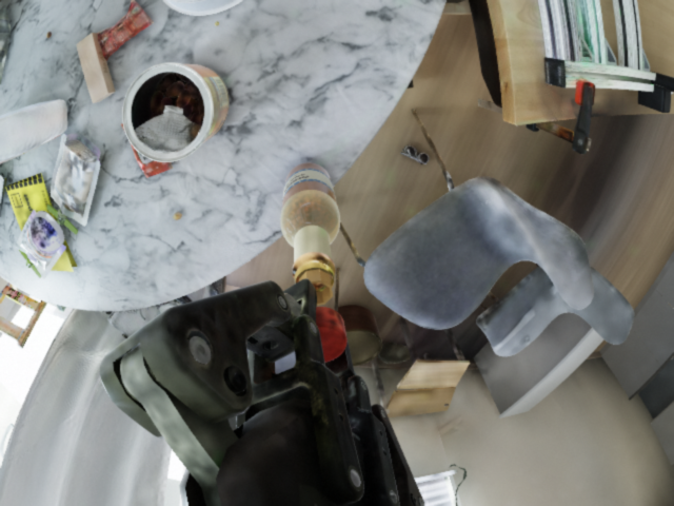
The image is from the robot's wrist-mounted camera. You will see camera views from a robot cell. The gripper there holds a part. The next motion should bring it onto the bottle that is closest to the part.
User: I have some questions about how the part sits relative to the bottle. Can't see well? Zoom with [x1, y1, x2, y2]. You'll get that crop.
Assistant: [250, 260, 380, 390]
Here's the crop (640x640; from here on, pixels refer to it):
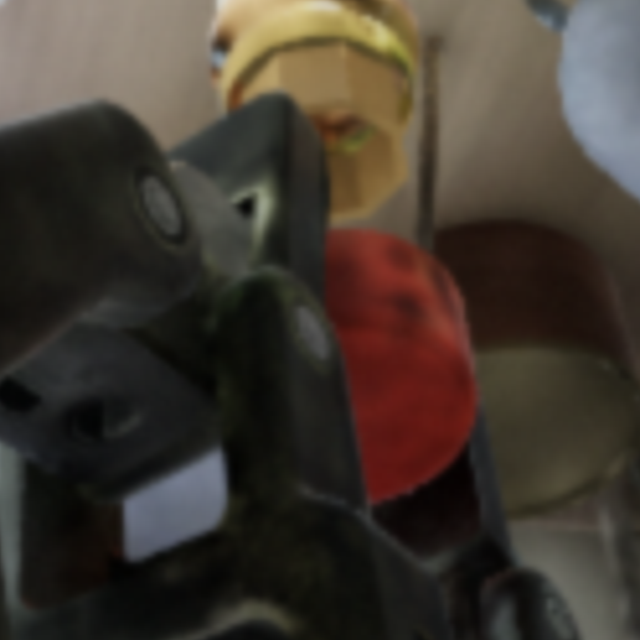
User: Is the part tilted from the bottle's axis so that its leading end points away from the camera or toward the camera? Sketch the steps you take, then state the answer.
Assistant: If it were straight, the part would be seen about 49° from end-on
It's seen about 39° from end-on
Its rear end leans 49 - 39 = 10° toward the camera, so its leading end points away from the camera
Final answer: away
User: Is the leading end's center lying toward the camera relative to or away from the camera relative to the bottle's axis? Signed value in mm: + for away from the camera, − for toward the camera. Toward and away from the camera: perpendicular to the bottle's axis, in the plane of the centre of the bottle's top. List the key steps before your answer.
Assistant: Leading end at [340, 327], bottle at [326, 164]
Gap along the axis ≈ 26.6 mm
Pushed straight on, it lands at [323, 150]
Its miss has a component of 14.3 px toward the camera
Scale that way ≈ 6.59 px/mm
Offset = 14.3 / 6.59 = 2.2 mm
Final answer: -2.2
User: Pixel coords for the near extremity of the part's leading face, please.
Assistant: [330, 226]
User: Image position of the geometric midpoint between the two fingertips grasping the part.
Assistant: [301, 258]
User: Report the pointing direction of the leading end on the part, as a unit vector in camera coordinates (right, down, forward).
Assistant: [-0.11, -0.42, 0.90]
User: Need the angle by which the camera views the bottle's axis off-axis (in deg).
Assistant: 42°
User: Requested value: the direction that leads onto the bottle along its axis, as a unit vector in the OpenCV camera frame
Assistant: [-0.12, -0.56, 0.82]
